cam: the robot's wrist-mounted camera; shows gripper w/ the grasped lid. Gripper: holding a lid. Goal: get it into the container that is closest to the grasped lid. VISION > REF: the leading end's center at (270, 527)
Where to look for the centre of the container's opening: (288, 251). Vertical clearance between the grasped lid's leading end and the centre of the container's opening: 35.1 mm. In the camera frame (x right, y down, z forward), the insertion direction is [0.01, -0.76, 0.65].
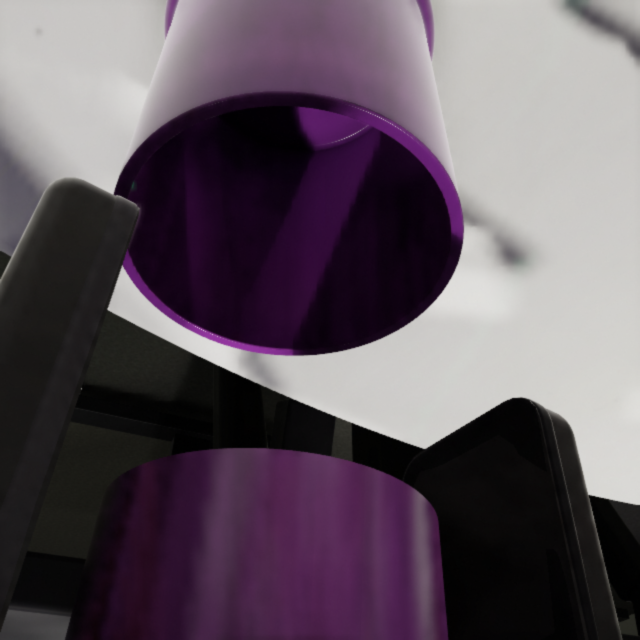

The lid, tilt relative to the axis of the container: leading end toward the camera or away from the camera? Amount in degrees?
toward, 1 degree
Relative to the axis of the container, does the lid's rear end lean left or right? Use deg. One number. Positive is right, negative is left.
-1
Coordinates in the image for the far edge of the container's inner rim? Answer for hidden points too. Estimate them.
(282, 350)
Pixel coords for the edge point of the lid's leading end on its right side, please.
(434, 538)
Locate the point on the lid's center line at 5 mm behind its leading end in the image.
(265, 586)
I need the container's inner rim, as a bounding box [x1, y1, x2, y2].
[123, 107, 450, 349]
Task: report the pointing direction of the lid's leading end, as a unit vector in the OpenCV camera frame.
[0.03, -0.77, 0.63]
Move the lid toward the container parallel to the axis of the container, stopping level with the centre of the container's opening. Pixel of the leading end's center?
(287, 250)
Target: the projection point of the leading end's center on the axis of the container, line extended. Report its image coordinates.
(272, 528)
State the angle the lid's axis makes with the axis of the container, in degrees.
2 degrees
